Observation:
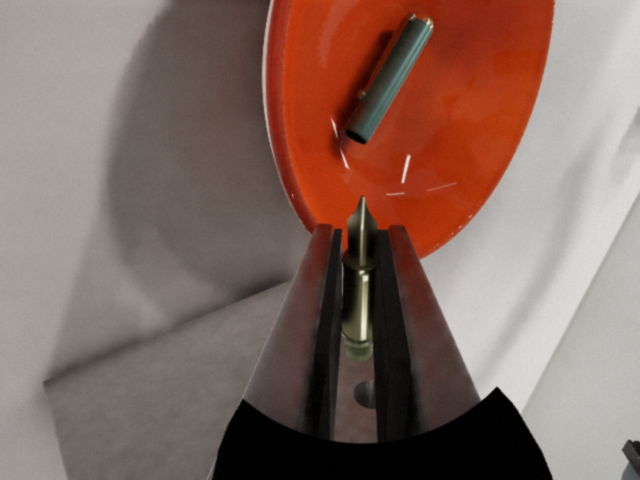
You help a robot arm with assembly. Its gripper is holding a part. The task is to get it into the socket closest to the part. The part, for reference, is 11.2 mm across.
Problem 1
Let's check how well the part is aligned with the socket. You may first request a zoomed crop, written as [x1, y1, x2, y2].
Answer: [290, 220, 530, 460]
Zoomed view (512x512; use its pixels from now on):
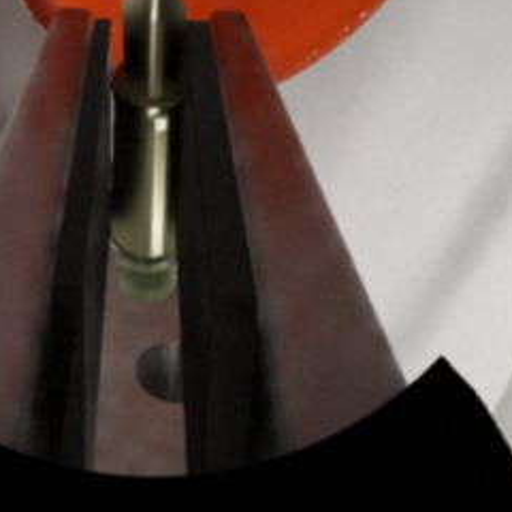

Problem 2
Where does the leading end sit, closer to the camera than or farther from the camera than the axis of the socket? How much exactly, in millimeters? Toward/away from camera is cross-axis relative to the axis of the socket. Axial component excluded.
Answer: 2.9 mm closer

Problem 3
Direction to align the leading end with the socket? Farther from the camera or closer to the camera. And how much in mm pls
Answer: 2.9 mm farther

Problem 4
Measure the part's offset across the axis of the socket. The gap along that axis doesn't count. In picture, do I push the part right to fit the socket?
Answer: Yes

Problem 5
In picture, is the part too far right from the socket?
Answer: No

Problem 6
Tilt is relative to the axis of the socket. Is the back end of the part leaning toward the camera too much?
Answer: Yes

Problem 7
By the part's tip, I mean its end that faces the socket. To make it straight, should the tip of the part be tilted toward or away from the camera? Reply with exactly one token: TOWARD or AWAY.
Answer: TOWARD

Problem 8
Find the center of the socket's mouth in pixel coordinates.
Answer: (173, 371)

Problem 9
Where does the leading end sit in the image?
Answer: (146, 277)

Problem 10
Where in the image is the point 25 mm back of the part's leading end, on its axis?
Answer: (149, 169)

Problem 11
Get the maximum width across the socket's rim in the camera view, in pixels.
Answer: 78

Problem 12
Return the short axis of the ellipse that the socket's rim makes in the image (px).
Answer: 60

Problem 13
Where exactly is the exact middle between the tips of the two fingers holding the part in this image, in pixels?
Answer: (147, 124)

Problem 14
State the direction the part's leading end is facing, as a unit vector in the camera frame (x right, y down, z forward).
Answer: [0.05, 0.71, 0.70]

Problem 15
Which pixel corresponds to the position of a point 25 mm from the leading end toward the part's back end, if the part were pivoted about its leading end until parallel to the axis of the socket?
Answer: (154, 129)
